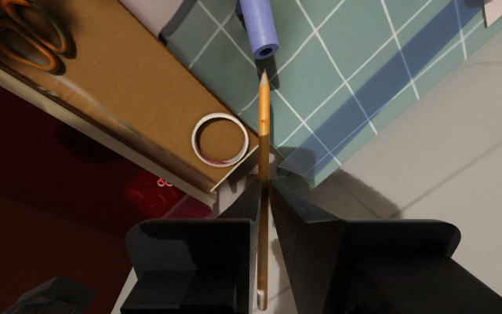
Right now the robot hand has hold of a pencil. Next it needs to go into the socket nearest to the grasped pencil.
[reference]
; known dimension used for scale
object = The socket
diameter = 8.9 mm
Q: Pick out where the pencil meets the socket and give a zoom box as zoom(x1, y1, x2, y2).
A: zoom(210, 30, 310, 130)
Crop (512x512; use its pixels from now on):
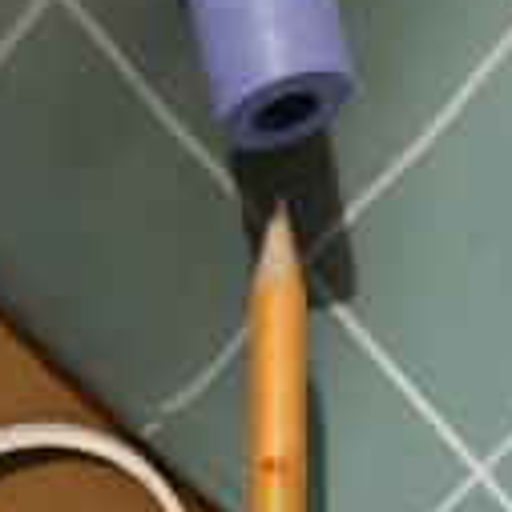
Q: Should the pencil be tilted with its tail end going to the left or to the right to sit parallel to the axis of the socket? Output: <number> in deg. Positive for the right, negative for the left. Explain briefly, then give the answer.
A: Leading end at (279, 193)
30 mm back along its center line: (277, 415)
If it were straight, that would be at (330, 414)
The difference has a component of 50.6 px to the left
At about 7.4 px/mm, that's 50.6 / 7.4 = 6.8 mm
Its tail end leans asin(6.8 / 30) = 13° that way, so its leading end points to the right
So: 13
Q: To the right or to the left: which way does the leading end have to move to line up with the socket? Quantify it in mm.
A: right, 3.0 mm
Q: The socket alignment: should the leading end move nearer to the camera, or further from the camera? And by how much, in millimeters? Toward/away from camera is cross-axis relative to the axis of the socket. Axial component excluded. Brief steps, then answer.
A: Leading end at (279, 193), socket at (285, 113)
Gap along the axis ≈ 7.0 mm
Pushed straight in, it lands at (266, 139)
Its miss has a component of 18.1 px further from the camera
Scale that way ≈ 3.48 px/mm
Offset = 18.1 / 3.48 = 5.2 mm
So: nearer, 5.2 mm
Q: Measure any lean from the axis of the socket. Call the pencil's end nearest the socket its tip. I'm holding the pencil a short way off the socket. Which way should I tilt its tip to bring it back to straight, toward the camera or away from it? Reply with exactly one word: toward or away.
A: toward
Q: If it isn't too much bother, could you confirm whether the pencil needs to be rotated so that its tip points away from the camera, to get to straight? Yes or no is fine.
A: No
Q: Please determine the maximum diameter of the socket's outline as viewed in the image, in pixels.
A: 72 px
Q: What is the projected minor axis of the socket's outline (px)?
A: 32 px
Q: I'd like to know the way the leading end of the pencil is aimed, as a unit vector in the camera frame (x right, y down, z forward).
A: [0.01, -1.00, -0.01]
